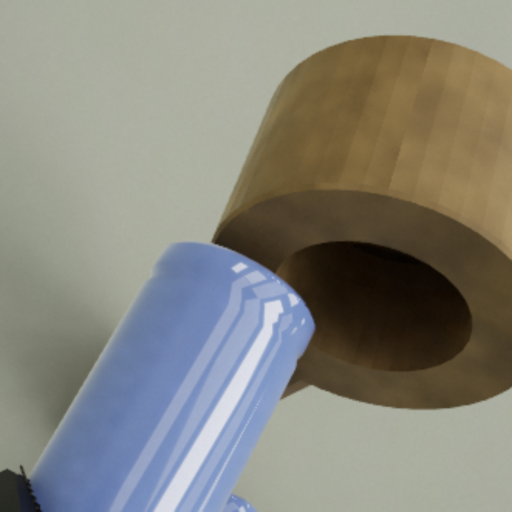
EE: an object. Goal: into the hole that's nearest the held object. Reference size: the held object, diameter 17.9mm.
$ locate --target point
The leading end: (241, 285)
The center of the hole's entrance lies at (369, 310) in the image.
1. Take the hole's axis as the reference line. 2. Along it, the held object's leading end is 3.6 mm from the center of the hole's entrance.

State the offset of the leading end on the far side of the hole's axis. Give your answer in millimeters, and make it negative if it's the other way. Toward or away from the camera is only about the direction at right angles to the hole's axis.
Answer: -1.7
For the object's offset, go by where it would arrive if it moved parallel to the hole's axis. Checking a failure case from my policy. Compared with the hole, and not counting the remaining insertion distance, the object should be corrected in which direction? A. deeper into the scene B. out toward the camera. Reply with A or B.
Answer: A
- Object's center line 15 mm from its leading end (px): (172, 409)
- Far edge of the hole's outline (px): (347, 362)
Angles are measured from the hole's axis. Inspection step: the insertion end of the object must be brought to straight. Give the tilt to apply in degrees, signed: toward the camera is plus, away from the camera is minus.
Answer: -15°
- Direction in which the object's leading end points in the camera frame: [0.46, -0.81, 0.36]
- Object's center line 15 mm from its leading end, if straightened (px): (196, 402)
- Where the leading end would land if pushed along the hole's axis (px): (251, 259)
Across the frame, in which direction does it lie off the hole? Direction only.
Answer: left
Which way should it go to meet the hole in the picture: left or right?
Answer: Right
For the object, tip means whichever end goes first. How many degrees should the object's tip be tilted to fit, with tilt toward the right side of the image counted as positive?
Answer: -9°
